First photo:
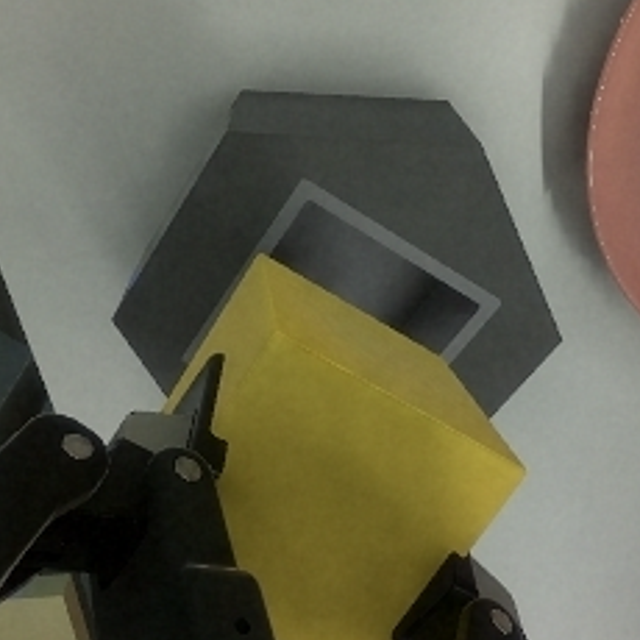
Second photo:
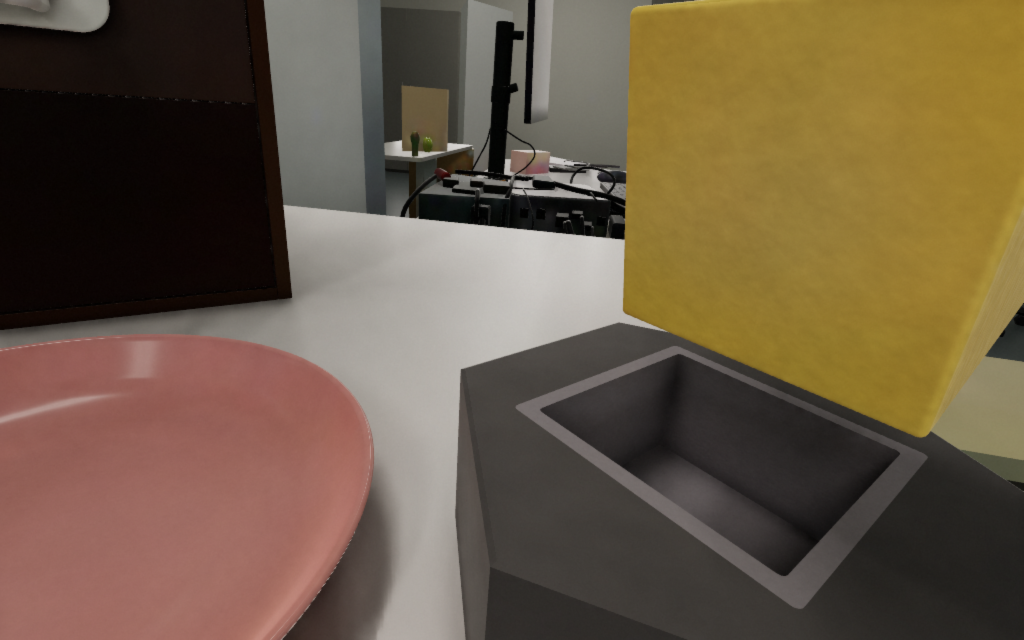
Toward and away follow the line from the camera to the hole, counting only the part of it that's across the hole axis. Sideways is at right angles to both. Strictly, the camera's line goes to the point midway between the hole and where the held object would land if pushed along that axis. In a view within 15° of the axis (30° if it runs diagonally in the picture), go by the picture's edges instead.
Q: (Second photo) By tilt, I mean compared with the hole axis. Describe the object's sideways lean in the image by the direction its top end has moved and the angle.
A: Left, 4°

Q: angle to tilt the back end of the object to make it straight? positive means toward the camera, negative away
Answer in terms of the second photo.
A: -11°

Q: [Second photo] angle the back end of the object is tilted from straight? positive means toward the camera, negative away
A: +11°

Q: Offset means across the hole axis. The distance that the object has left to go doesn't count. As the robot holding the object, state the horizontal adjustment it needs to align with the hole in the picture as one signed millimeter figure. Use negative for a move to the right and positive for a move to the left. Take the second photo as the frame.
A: +12.9 mm
